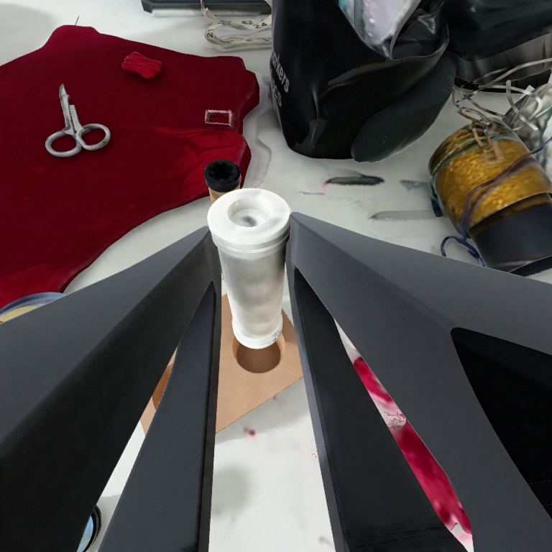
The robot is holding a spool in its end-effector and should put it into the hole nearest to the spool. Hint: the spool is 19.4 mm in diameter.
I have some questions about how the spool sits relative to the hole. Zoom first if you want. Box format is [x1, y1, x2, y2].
[120, 150, 400, 430]
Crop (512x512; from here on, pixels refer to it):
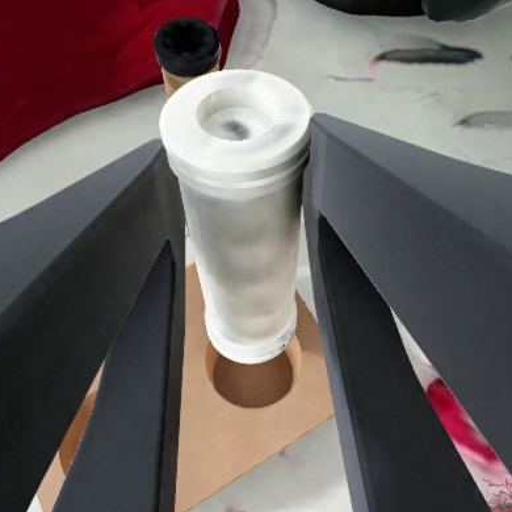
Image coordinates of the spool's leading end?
x=251, y=322
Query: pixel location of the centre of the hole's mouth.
x=253, y=357
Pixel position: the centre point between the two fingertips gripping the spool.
x=240, y=167
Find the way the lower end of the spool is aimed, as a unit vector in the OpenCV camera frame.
[-0.02, 0.61, 0.79]
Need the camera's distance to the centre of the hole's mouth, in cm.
11.9 cm
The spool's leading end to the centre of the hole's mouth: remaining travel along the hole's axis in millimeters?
Unclear from nearly end-on: about 8 to 21 mm. A side view would help.
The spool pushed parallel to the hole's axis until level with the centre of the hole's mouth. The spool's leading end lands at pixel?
x=251, y=336
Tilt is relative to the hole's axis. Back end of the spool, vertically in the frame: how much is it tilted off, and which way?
12.1°, up
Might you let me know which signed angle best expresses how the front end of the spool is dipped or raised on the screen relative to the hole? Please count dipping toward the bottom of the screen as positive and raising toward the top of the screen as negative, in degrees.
+12.1°
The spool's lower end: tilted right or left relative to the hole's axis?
Right
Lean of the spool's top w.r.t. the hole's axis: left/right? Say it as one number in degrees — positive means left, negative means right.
2.4
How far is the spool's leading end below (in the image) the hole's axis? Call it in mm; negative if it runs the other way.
-5.1
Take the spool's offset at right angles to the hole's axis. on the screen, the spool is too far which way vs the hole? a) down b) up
b
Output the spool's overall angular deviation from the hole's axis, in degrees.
12.3°
